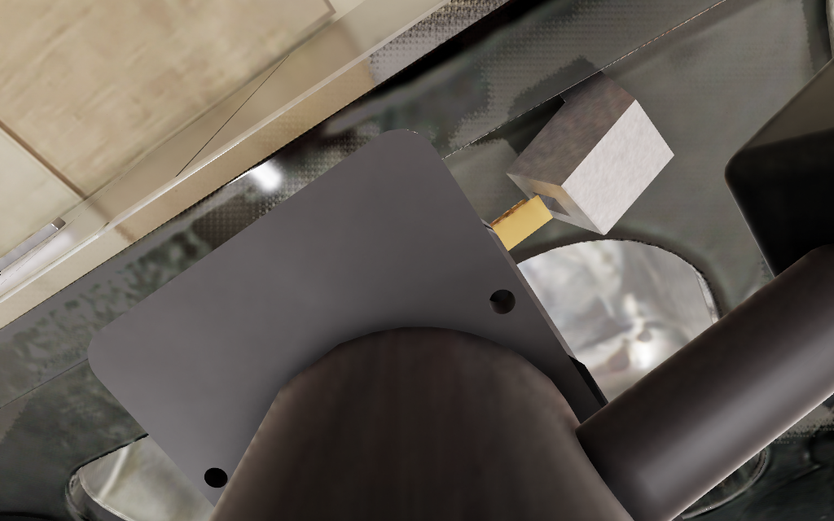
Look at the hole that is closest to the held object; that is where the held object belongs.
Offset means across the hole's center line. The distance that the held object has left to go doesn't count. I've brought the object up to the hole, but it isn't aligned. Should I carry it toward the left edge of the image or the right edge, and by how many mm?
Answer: The right edge, 3.1 mm

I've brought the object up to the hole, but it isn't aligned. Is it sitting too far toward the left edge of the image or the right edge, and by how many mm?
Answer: The left edge, 3.1 mm

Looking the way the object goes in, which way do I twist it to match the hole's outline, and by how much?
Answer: Clockwise, 18°

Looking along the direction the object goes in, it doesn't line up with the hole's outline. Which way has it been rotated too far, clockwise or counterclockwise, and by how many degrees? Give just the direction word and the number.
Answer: counterclockwise 18

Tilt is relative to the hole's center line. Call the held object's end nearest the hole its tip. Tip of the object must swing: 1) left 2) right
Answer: 1

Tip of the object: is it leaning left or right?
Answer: Right.

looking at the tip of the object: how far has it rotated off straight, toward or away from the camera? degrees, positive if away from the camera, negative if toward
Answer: +10°

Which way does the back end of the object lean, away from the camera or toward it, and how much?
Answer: Toward the camera, 10 degrees.
